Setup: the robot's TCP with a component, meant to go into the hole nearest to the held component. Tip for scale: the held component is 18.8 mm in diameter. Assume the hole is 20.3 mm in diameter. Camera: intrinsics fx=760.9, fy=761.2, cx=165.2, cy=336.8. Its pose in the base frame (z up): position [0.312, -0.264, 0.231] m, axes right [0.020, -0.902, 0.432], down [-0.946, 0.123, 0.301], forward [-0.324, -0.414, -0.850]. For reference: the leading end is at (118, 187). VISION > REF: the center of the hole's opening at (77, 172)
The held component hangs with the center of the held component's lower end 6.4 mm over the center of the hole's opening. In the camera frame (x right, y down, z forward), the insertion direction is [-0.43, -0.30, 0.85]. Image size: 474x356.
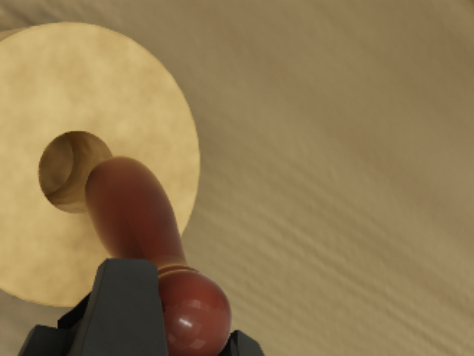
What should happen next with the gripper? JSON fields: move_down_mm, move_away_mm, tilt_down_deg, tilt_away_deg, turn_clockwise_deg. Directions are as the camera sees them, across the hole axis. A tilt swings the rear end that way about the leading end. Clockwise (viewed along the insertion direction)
{"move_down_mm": 0.0, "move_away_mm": -8.7, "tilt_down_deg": -17, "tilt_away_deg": 6, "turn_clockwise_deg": 0}

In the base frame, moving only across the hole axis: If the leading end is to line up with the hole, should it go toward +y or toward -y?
+y

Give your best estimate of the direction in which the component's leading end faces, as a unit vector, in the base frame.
[0.24, -0.19, -0.95]

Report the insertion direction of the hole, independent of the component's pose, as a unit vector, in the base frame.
[0.00, 0.00, -1.00]
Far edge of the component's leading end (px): (147, 198)
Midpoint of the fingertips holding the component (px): (156, 326)
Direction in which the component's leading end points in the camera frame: [-0.23, -0.54, 0.81]
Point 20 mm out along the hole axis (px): (107, 183)
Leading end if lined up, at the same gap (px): (86, 176)
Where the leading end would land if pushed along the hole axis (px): (108, 183)
